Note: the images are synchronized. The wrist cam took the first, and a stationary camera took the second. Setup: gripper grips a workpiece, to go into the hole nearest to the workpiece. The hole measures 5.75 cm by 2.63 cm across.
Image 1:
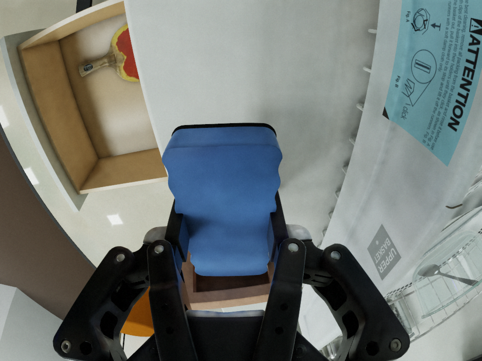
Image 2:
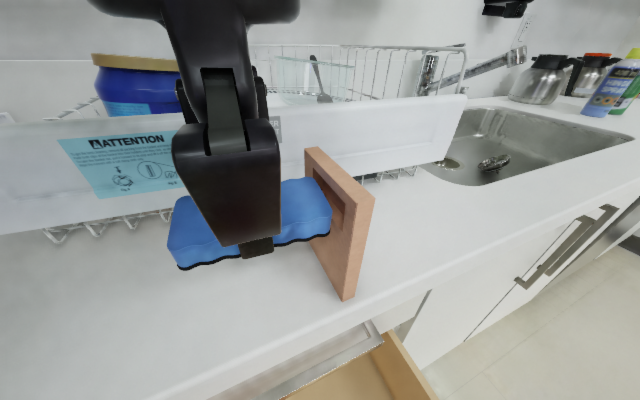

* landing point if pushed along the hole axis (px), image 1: (232, 265)

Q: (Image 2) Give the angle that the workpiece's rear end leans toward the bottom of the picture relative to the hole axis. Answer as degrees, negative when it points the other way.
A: -2.8

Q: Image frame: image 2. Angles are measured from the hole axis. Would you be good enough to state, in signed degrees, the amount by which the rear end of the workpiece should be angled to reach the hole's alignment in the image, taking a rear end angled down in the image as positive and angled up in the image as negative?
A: +2.8°
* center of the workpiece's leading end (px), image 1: (231, 264)
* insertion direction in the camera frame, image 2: [0.91, -0.23, 0.35]
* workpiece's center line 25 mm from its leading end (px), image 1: (230, 245)
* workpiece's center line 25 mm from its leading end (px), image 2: (292, 208)
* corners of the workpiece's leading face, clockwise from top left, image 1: (202, 253), (261, 251), (263, 275), (200, 276)
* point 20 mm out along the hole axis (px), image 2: (303, 202)
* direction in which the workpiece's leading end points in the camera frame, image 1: [0.01, 0.79, 0.61]
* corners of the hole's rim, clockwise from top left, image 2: (312, 166), (345, 203), (342, 232), (312, 192)
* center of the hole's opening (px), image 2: (326, 197)

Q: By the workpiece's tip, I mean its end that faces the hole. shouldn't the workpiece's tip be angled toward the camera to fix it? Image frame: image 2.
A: no

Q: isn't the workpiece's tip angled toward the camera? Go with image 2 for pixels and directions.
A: yes

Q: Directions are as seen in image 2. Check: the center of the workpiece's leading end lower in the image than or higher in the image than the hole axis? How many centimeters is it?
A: 0.39 cm lower

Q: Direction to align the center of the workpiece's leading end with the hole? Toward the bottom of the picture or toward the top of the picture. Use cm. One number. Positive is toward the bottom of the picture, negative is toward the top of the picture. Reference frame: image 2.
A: -0.39
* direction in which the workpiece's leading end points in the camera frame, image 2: [0.94, -0.18, 0.29]

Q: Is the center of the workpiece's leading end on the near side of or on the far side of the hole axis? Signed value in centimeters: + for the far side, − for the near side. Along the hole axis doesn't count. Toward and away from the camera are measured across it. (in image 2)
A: 0.59
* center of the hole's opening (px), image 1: (230, 273)
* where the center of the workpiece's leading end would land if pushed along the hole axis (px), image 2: (324, 202)
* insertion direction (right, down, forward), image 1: [0.09, 0.78, 0.62]
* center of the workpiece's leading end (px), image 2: (322, 202)
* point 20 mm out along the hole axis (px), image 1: (226, 259)

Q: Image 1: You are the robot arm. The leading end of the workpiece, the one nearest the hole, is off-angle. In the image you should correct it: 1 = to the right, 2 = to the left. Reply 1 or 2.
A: 1
